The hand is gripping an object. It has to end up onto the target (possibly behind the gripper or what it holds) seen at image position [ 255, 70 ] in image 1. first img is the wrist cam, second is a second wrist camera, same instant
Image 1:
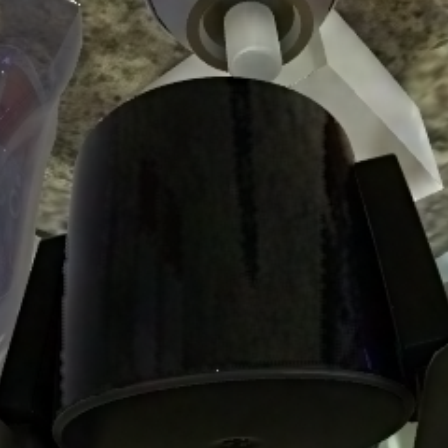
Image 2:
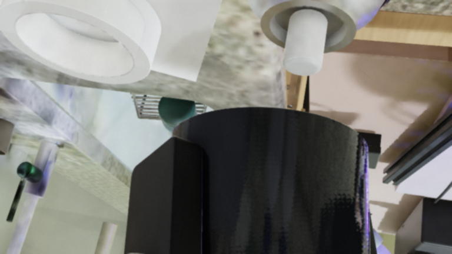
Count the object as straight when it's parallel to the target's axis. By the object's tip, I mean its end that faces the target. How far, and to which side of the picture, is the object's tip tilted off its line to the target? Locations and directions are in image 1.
2° to the left
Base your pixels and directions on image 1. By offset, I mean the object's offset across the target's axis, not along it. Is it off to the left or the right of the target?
left
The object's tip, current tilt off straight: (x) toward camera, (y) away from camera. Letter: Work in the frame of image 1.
y
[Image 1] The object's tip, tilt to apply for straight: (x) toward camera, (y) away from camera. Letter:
x
